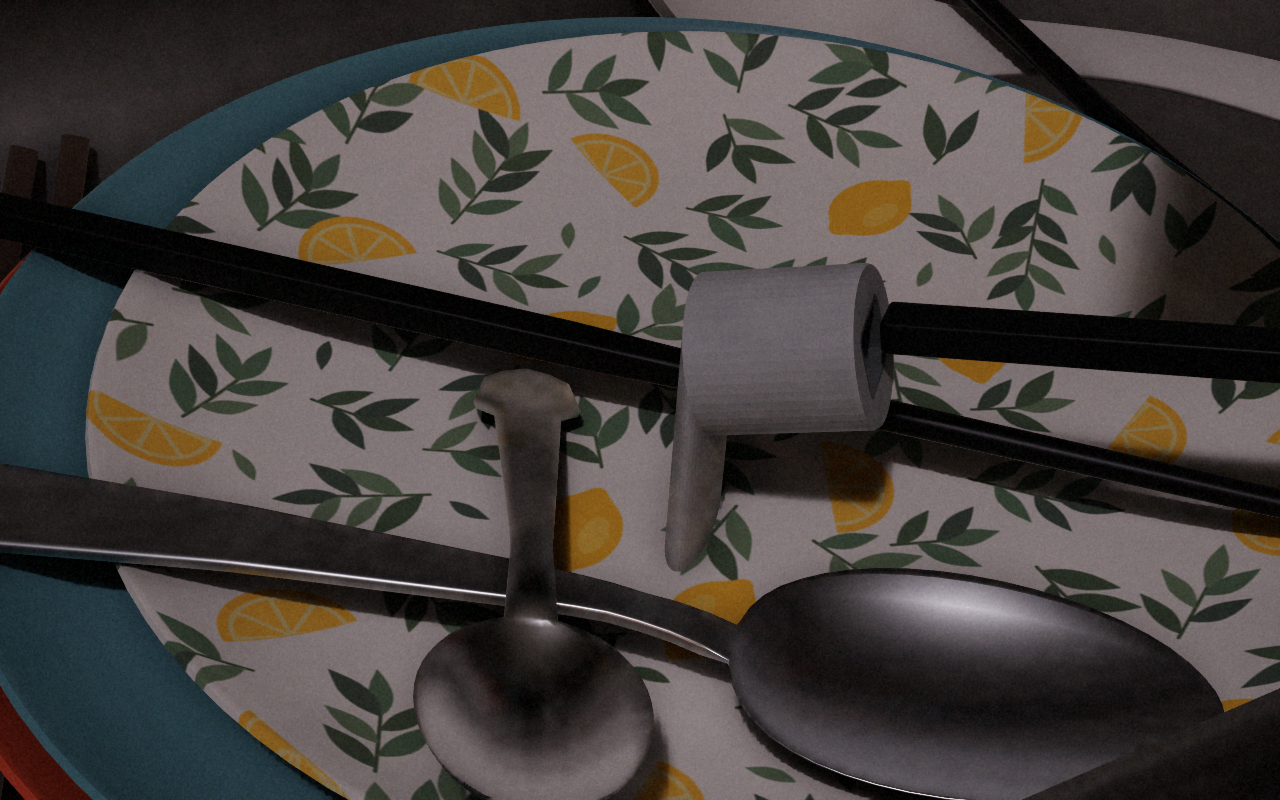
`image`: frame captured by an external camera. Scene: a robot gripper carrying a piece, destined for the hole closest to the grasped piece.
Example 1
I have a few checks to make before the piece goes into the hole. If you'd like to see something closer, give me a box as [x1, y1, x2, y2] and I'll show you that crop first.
[780, 210, 1060, 490]
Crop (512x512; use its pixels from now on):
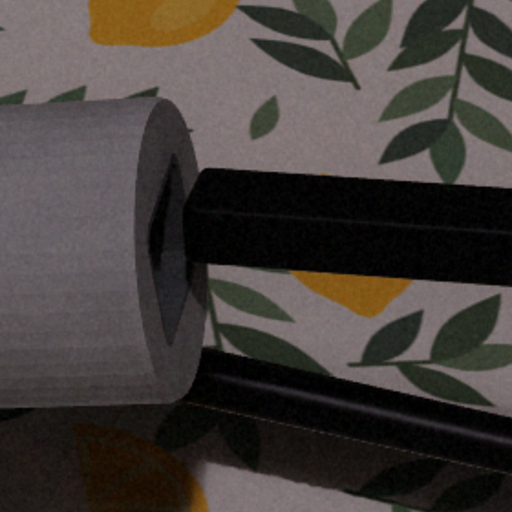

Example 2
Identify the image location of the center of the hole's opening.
(172, 249)

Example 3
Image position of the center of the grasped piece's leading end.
(191, 214)

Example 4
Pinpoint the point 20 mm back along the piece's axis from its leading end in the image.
(455, 233)

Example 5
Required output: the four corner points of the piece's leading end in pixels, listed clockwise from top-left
(199, 162), (202, 222), (182, 266), (179, 206)

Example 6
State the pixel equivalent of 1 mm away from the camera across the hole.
3.2

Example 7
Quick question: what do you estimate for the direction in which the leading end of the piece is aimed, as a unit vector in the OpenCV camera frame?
[-0.95, -0.08, 0.31]

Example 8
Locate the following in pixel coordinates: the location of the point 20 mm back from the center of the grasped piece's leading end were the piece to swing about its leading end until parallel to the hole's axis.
(454, 202)

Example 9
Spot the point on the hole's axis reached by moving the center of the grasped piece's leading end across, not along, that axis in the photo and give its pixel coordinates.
(189, 248)

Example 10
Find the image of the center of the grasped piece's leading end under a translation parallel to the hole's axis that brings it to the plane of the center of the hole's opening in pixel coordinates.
(173, 215)

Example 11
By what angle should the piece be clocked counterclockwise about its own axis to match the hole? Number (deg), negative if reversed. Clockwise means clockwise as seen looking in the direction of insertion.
5

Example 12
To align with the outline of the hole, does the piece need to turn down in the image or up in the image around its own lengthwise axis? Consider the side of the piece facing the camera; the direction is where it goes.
down

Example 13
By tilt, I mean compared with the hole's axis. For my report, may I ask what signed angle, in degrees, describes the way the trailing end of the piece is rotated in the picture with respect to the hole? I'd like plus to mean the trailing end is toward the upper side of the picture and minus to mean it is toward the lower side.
-7°

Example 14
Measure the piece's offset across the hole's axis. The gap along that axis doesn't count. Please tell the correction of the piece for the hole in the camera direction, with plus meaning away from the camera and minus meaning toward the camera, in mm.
-1 mm

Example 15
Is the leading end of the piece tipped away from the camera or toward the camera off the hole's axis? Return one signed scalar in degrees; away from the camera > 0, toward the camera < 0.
-1

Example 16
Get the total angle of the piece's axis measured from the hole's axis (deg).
7°

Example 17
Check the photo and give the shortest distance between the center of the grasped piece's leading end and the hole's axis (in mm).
3 mm
